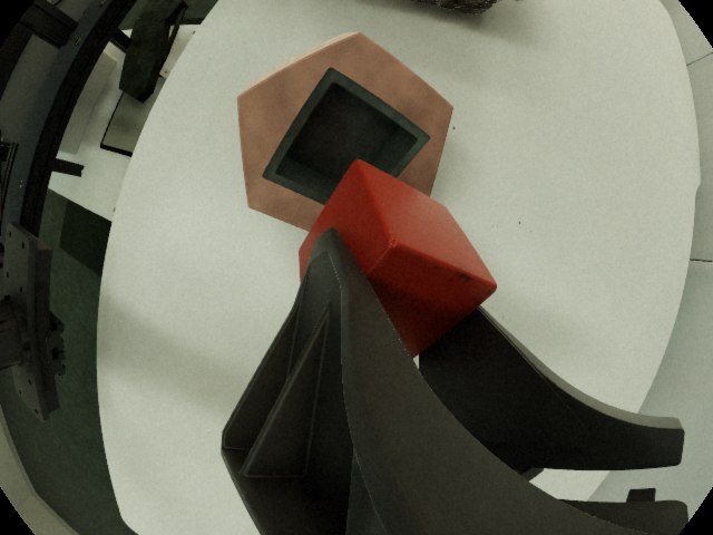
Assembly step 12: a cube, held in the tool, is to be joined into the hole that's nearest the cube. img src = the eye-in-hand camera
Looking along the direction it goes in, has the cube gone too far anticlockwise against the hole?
Yes
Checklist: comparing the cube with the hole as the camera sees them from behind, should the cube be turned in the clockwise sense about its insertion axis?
Yes
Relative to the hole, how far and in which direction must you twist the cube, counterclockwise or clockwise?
Twist it 4° clockwise.
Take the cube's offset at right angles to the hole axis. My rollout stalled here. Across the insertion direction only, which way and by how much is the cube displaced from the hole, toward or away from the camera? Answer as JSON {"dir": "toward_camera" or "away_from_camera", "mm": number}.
{"dir": "away_from_camera", "mm": 24.4}
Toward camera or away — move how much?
24.4 mm toward the camera.
